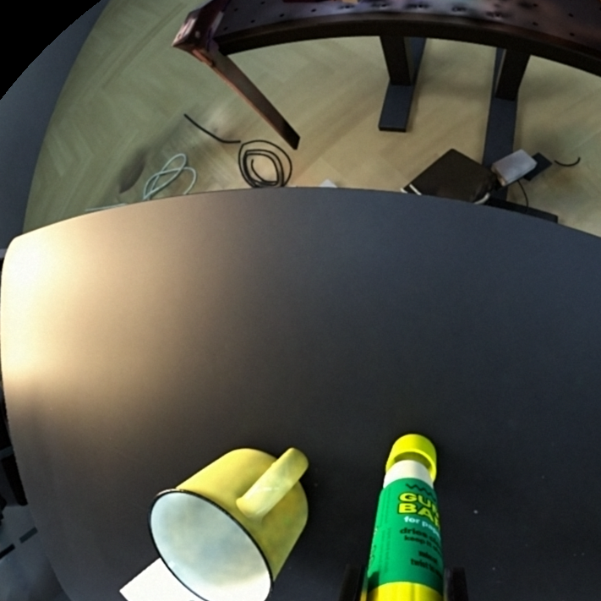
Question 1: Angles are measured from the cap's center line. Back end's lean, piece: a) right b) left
a
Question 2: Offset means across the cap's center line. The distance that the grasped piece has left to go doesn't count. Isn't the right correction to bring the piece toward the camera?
No
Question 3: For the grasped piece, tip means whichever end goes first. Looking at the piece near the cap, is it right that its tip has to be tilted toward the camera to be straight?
No
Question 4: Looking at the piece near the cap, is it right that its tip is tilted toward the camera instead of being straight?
Yes
